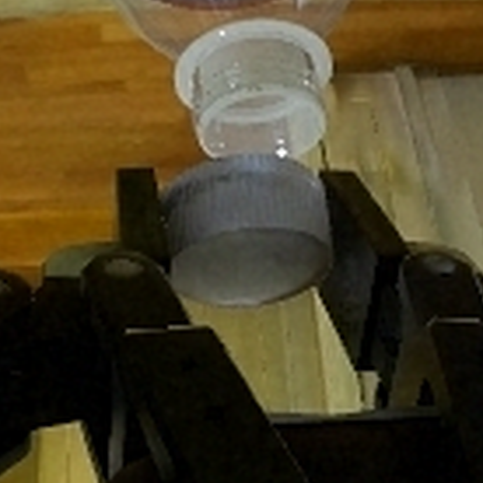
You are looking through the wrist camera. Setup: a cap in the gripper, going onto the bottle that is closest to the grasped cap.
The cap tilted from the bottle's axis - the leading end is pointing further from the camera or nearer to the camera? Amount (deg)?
1° further
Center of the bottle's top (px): (262, 131)
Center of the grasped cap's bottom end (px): (241, 200)
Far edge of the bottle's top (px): (266, 167)
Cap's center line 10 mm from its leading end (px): (246, 248)
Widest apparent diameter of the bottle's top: 129 px
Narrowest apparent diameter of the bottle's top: 75 px
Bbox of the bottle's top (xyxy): [197, 90, 326, 167]
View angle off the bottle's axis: 55°
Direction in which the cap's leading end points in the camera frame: [0.02, -0.82, 0.56]
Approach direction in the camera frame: [0.02, -0.83, 0.55]
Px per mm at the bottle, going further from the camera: 3.0
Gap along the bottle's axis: 16 mm
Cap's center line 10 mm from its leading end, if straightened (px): (246, 249)
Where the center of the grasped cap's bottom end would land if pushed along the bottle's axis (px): (232, 128)
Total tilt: 1°
